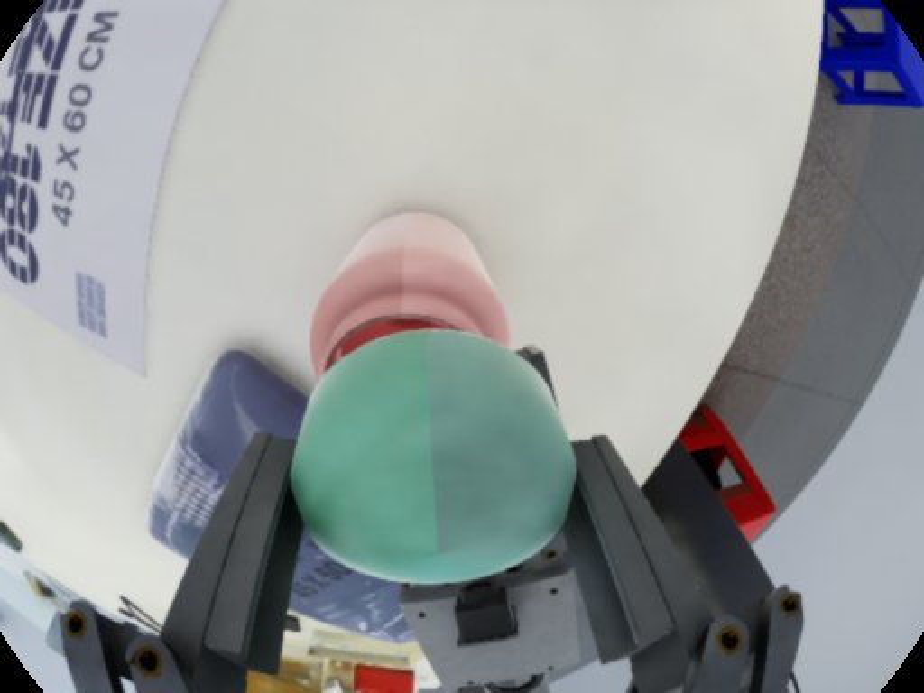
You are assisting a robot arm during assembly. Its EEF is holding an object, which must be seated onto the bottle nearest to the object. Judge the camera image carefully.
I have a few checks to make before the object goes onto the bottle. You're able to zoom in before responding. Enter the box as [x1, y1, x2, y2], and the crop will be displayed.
[210, 200, 630, 620]
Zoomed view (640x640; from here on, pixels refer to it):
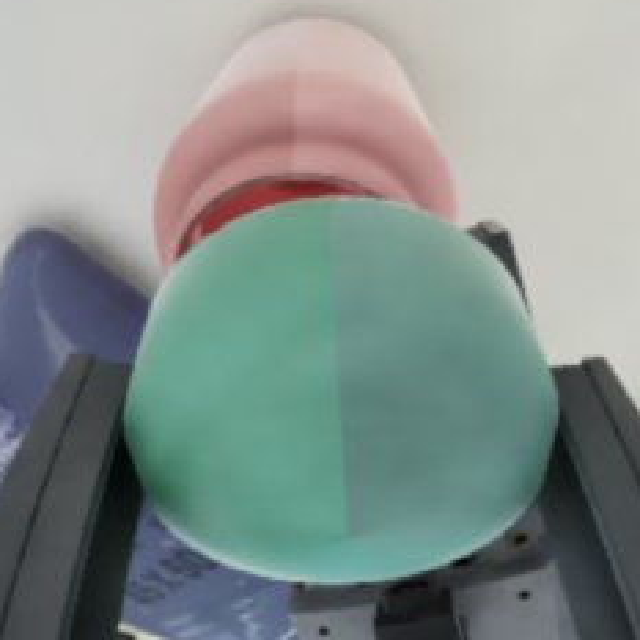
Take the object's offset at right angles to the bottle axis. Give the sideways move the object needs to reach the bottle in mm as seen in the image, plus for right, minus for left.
-8 mm
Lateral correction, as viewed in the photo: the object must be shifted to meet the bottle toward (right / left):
Left
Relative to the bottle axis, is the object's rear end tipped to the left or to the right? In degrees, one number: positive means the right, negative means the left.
0
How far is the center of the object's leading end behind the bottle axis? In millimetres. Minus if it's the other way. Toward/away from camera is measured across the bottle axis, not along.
6
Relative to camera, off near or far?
Far
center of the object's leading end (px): (337, 354)
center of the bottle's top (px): (300, 285)
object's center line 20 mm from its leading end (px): (341, 432)
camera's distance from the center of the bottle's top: 12.1 cm
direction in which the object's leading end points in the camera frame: [-0.10, -0.49, 0.87]
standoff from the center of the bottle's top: 15 mm
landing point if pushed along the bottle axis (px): (336, 307)
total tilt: 0 deg
